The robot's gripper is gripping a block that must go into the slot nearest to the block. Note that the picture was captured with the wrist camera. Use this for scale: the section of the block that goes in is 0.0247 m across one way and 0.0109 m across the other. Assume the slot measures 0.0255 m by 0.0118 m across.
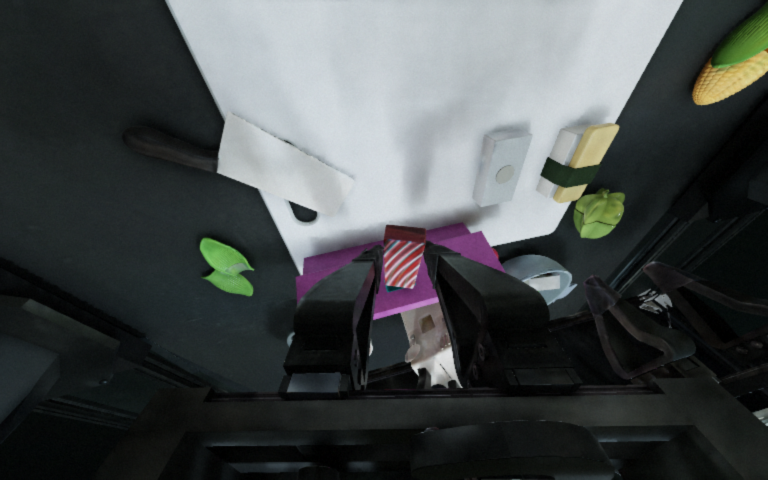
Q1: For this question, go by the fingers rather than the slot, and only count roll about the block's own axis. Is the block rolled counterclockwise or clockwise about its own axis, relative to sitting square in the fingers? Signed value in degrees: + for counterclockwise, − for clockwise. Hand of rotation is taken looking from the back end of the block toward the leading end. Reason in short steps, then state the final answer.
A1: Across its leading end, its midline runs from [385, 279] to [413, 282]
Square in the fingers, that would run from [385, 281] to [413, 280]
So it's rolled about 9° clockwise
Answer: -9
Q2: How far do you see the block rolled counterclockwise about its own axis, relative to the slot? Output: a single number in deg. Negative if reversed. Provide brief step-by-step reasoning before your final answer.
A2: Across its leading end, its midline runs from [385, 279] to [413, 282]
Matched to the slot, that would run from [385, 284] to [413, 277]
So it's rolled about 22° clockwise
Answer: -22
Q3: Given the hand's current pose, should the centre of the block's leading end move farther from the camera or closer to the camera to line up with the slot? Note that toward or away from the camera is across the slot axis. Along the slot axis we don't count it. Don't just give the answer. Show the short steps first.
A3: Leading end at [399, 281], slot at [399, 282]
Gap along the axis ≈ 16.5 mm
Pushed straight in, it lands at [399, 287]
Its miss has a component of 5.2 px closer to the camera
Scale that way ≈ 1.02 px/mm
Offset = 5.2 / 1.02 = 5.1 mm
Answer: farther
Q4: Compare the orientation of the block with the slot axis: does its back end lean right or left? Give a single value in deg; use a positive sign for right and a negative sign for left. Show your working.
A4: Leading end at [399, 281]
50 mm back along its center line: [402, 253]
If it were straight, that would be at [401, 254]
The difference has a component of 1.8 px right
At about 1.47 px/mm, that's 1.8 / 1.47 = 1.2 mm
Its back end leans asin(1.2 / 50) = 1° that way, so its leading end points left
Answer: 1
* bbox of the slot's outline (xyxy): [385, 273, 414, 291]
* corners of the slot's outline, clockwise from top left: [385, 280], [410, 273], [414, 284], [388, 291]
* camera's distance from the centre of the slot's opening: 22.0 cm
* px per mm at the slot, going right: 1.1
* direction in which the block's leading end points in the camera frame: [0.01, 0.53, 0.85]
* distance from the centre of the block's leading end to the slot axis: 5.1 mm
